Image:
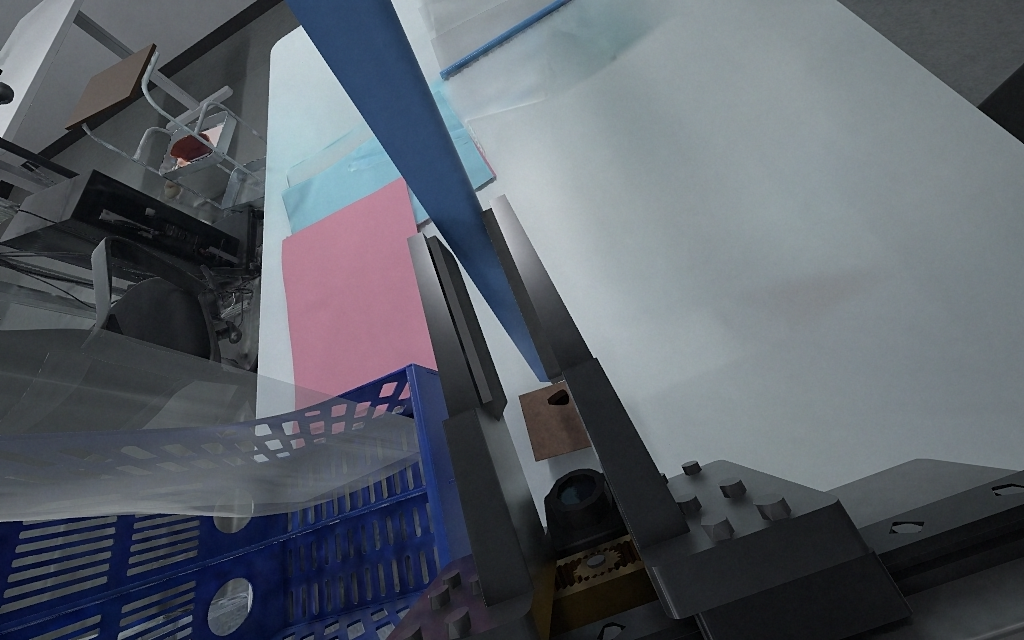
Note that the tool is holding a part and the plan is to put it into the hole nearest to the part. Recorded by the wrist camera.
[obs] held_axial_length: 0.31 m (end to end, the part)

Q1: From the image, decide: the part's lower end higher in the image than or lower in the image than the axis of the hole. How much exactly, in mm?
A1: higher, 12.7 mm

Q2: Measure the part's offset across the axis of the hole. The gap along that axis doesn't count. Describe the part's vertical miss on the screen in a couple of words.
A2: Too far up

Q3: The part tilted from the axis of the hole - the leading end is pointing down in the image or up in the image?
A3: down

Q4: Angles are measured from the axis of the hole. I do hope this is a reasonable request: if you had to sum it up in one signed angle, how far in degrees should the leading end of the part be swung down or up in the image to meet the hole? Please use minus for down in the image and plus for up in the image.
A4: +4.4°

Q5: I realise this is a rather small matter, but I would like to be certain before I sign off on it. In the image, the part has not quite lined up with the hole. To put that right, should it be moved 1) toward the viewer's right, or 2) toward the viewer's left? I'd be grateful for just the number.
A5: 1

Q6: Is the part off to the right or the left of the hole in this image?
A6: The left

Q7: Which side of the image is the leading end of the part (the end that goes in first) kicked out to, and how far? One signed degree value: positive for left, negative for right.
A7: 5.1°

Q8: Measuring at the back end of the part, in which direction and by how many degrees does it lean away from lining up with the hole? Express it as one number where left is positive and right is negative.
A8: -5.1°
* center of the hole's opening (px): (558, 398)
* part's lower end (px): (547, 377)
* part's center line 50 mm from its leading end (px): (537, 359)
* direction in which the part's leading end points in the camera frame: [0.22, 0.39, 0.89]
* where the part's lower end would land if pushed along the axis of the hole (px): (555, 383)
